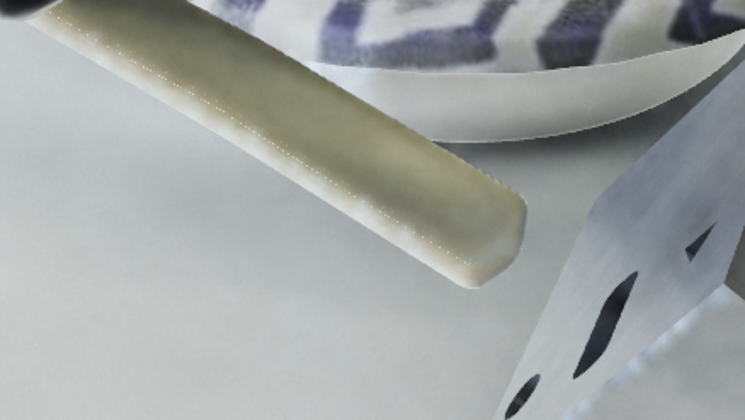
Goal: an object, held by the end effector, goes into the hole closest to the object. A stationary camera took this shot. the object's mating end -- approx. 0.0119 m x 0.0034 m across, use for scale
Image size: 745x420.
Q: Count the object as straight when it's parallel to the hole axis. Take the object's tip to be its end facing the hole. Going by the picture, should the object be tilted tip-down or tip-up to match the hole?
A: tip-down
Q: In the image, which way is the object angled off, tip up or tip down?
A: Tip up
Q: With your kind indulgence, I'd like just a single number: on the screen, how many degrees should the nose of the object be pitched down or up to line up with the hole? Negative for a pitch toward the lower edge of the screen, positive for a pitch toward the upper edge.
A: -6°
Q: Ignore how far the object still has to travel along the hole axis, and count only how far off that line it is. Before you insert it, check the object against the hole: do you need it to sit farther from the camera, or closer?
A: Farther
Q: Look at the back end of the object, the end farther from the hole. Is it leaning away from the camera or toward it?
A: Away
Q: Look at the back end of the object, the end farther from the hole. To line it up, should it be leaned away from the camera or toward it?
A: Toward it
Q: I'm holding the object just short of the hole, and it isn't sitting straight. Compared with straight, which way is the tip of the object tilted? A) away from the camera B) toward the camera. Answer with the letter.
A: B
